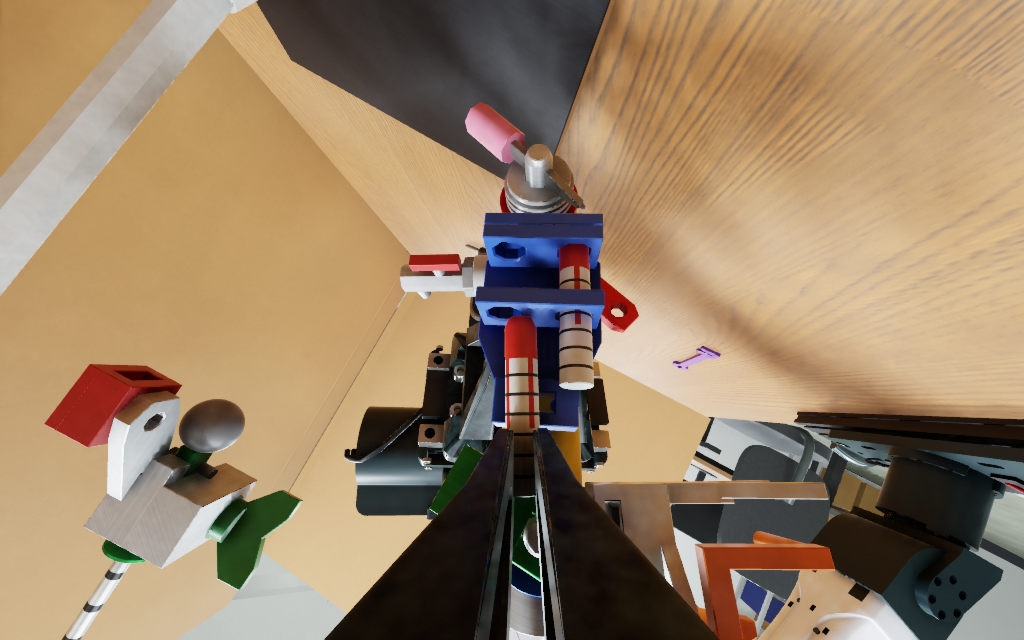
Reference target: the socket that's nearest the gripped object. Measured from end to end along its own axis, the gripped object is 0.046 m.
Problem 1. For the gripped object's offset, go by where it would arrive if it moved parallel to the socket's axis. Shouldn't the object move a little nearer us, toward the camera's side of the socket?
No
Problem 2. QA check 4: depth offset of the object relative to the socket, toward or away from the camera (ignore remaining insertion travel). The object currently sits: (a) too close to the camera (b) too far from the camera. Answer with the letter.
a
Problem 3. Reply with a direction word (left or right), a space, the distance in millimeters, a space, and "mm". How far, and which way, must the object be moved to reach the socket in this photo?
left 4.5 mm
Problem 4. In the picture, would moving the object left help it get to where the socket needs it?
Yes
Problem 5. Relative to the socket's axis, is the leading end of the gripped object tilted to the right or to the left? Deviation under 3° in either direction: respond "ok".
Left
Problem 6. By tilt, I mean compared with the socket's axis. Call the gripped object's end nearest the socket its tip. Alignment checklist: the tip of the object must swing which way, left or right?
right
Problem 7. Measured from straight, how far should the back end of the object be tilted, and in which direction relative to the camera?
6°, toward the camera
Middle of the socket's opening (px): (504, 314)
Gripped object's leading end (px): (520, 318)
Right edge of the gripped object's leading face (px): (533, 318)
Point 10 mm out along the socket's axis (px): (502, 346)
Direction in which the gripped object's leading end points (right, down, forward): [-0.01, -0.97, 0.26]
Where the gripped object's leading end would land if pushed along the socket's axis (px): (520, 312)
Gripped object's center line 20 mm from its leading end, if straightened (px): (516, 388)
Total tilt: 8°
